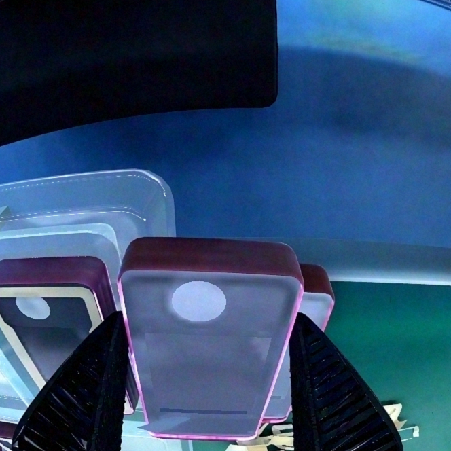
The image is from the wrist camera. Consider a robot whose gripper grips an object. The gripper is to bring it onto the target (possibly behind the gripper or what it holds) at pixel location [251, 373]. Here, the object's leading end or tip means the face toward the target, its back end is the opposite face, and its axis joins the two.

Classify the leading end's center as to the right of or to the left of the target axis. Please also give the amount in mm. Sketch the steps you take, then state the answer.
Leading end at (206, 352), target at (251, 373)
Gap along the axis ≈ 2.5 mm
Pushed straight on, it lands at (206, 347)
Its miss has a component of 44.6 px to the left
Scale that way ≈ 2.34 px/mm
Offset = 44.6 / 2.34 = 19.1 mm
Answer: 19.1 mm left

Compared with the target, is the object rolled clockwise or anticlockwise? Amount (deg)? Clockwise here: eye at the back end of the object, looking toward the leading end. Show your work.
Across its leading end, its midline runs from (142, 350) to (270, 354)
Matched to the target, that would run from (142, 349) to (270, 354)
So it's rolled about 0°
Answer: 0°

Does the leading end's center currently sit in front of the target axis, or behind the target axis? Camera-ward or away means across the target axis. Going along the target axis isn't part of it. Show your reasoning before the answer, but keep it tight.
Leading end at (206, 352), target at (251, 373)
Gap along the axis ≈ 2.5 mm
Pushed straight on, it lands at (206, 347)
Its miss has a component of 26.1 px toward the viewer
Scale that way ≈ 1.38 px/mm
Offset = 26.1 / 1.38 = 18.9 mm
Answer: In front

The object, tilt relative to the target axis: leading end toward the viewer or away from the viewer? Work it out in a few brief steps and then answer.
If it were straight, the object would be seen about 52° from end-on
It's seen about 50° from end-on
Its back end leans 52 - 50 = 2° toward the viewer, so its leading end points away from the viewer
Answer: Away

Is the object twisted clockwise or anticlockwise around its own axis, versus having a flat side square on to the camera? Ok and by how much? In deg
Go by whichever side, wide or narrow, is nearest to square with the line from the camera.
1° clockwise

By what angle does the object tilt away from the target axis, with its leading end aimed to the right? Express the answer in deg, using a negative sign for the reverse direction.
-1
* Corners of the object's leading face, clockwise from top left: (125, 235), (298, 242), (252, 418), (153, 414)
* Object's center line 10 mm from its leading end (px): (205, 372)
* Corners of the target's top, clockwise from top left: (192, 284), (343, 295), (283, 423), (192, 420)
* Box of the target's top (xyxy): [192, 284, 343, 423]
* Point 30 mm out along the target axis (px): (253, 434)
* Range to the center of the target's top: 15.5 cm
